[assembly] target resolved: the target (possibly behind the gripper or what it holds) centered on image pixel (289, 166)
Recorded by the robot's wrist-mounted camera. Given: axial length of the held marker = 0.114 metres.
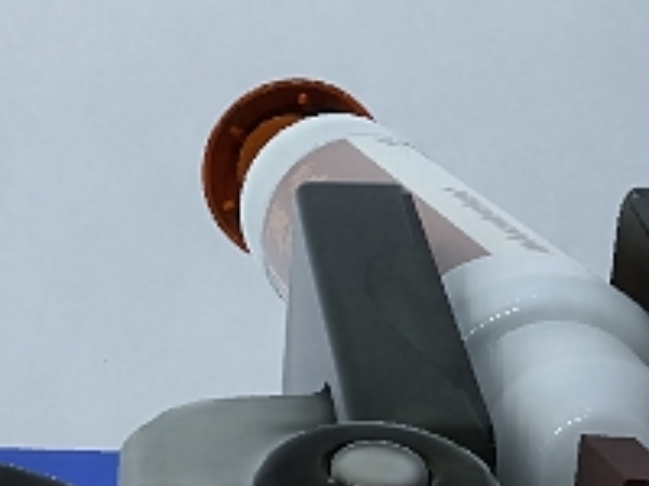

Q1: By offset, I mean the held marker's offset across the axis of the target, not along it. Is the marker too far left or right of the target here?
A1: right
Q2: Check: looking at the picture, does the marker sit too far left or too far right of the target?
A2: Too far right
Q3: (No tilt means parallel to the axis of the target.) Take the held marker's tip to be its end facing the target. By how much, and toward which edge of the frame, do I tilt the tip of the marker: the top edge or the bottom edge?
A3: 13° toward the bottom edge
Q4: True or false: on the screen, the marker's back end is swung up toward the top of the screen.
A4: False
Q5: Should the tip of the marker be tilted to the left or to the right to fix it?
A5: The tip should be tilted to the right.
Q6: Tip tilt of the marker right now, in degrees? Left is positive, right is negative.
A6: +13°
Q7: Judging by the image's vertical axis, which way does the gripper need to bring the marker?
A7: Up
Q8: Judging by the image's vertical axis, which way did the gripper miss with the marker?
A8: Down
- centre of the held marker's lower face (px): [334, 207]
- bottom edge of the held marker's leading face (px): [331, 301]
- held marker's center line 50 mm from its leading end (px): [428, 302]
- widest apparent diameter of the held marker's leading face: 191 px
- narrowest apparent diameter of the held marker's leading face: 185 px
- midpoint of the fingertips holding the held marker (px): [497, 330]
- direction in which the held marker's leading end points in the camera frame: [-0.06, -0.17, 0.98]
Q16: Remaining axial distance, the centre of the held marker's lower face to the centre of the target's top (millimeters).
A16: Can't tell exactly when looking along the axis: about 0 to 12 mm. A side view would settle it.
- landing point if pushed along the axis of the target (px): [338, 211]
